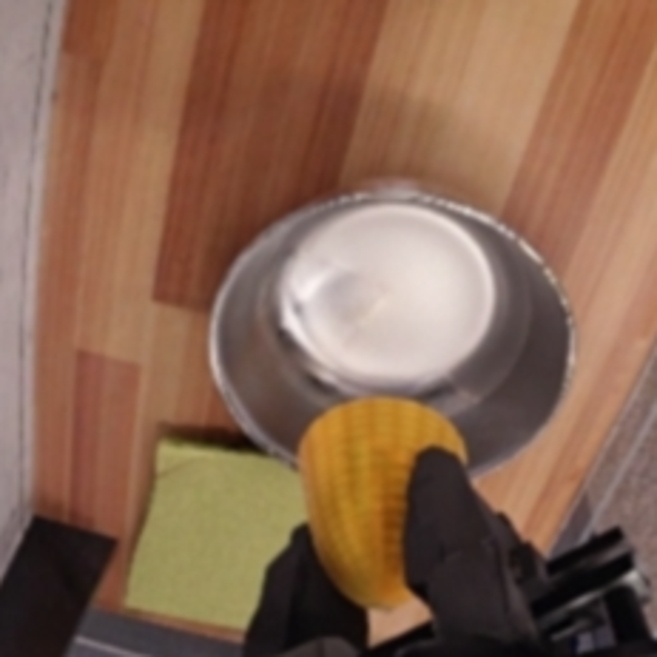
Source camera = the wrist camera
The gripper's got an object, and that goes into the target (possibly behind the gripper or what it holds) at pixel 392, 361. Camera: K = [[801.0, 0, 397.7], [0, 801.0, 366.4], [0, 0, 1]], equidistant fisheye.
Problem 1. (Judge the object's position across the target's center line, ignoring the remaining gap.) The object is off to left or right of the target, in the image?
Left

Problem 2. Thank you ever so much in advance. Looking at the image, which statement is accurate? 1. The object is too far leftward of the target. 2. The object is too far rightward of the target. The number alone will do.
1

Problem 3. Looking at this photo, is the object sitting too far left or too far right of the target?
It's sitting too far left.

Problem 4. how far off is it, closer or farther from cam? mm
closer, 12.5 mm

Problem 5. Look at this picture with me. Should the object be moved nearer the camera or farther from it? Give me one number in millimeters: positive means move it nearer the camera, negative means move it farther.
-12.5 mm

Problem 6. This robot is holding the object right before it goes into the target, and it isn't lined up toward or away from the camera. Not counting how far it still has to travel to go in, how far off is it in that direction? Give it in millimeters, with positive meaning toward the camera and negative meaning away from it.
+12.5 mm

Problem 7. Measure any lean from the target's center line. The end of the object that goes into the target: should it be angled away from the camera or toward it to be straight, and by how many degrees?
Away from the camera, 3°

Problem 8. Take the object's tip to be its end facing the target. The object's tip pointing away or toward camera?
toward

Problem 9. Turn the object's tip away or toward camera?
away
